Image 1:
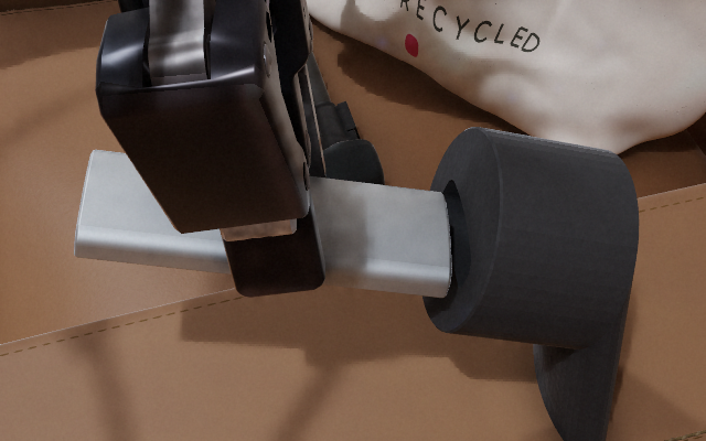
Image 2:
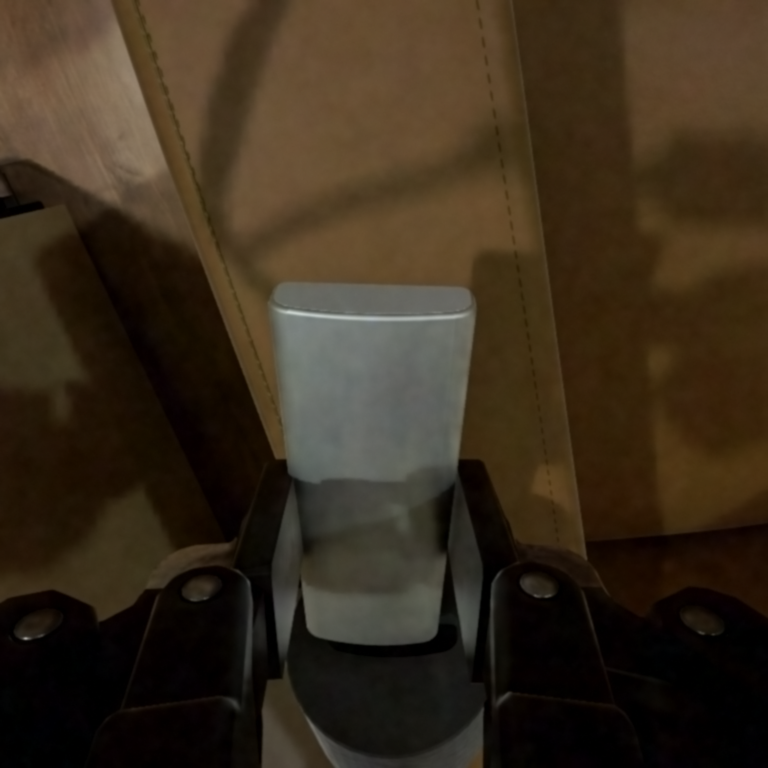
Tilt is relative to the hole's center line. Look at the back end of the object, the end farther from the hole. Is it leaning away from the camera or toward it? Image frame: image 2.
Away
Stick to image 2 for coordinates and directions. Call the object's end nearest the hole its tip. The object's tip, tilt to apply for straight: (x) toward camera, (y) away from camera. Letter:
y
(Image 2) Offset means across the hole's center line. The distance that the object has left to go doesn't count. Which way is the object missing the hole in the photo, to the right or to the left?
It's missing it to the left.
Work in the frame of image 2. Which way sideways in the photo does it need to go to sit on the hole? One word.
right
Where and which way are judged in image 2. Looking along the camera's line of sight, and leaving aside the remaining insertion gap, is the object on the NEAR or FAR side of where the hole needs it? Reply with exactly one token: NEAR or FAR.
FAR
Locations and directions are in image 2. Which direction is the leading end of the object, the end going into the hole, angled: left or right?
left
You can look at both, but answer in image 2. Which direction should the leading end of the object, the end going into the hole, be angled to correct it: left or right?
right
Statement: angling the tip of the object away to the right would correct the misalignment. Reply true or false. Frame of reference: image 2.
true
